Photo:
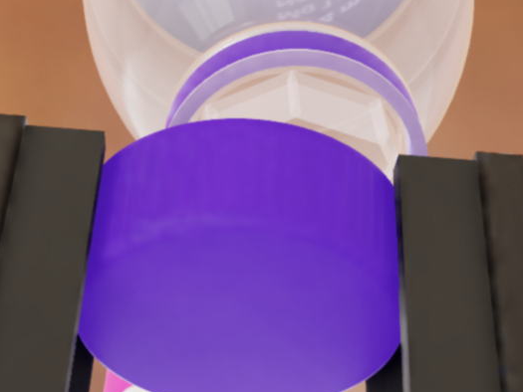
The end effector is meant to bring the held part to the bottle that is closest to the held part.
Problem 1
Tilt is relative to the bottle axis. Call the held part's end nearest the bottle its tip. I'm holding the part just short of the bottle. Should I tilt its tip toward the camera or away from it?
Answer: Away from the camera.
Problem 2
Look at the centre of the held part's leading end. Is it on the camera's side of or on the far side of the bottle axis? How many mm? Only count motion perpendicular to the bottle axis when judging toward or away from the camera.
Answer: Camera's side, 3.7 mm
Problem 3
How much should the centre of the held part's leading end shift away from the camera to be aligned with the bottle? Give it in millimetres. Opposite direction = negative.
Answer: +3.7
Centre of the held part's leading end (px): (242, 227)
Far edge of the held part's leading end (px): (252, 319)
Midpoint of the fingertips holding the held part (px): (243, 207)
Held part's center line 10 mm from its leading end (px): (238, 312)
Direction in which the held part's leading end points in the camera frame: [0.03, -0.67, 0.74]
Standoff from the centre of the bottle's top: 6.9 mm
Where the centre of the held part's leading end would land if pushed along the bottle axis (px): (242, 190)
